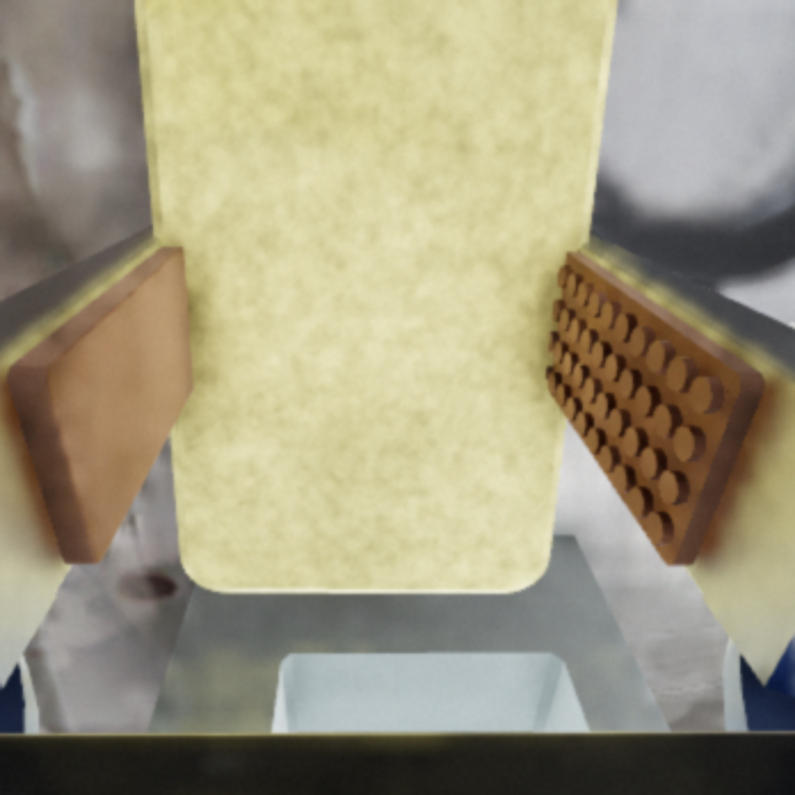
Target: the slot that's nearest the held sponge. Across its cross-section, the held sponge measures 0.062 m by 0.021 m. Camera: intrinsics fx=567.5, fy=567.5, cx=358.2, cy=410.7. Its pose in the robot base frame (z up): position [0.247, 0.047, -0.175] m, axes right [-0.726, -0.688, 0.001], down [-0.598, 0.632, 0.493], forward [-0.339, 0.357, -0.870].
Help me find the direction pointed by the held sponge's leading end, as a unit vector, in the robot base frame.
[-0.66, 0.72, 0.23]
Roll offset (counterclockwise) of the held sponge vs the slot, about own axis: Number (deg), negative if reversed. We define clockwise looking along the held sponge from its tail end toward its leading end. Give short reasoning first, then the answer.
Across its leading end, its midline runs from [210, 565] to [515, 566]
Matched to the slot, that would run from [210, 564] to [516, 567]
So it's rolled about 1° counterclockwise
So: 1
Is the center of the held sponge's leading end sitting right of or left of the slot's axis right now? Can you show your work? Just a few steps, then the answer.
Leading end at [364, 565], slot at [427, 700]
Gap along the axis ≈ 35.7 mm
Pushed straight in, it lands at [362, 687]
Its miss has a component of 65.8 px left
Scale that way ≈ 4.69 px/mm
Offset = 65.8 / 4.69 = 14.0 mm
So: Left
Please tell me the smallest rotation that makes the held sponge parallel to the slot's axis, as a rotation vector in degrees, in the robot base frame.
[-10, -9, 1]
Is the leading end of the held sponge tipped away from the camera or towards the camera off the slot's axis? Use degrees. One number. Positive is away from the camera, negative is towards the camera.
-13
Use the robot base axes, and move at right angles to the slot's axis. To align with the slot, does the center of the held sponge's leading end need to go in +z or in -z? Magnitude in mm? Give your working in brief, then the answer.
Move right ≈ 14.0 mm, along [-0.73, -0.68, 0.11]
Move away from the camera ≈ -1.4 mm, along [-0.08, -0.07, -0.99]
z: 14.0 × 0.11 + -1.4 × -0.99 = 2.9 mm
So: 2.9 mm +z
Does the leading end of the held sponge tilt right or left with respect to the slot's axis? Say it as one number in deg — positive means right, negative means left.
1
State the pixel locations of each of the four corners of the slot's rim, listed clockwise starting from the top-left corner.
[282, 653], [561, 652], [598, 755], [268, 756]
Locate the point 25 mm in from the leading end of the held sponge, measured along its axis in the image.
[366, 438]
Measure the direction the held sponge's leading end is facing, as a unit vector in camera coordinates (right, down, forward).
[-0.01, 0.96, 0.28]
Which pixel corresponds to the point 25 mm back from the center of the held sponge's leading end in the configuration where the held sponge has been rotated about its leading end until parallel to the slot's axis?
[365, 453]
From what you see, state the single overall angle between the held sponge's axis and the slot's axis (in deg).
13
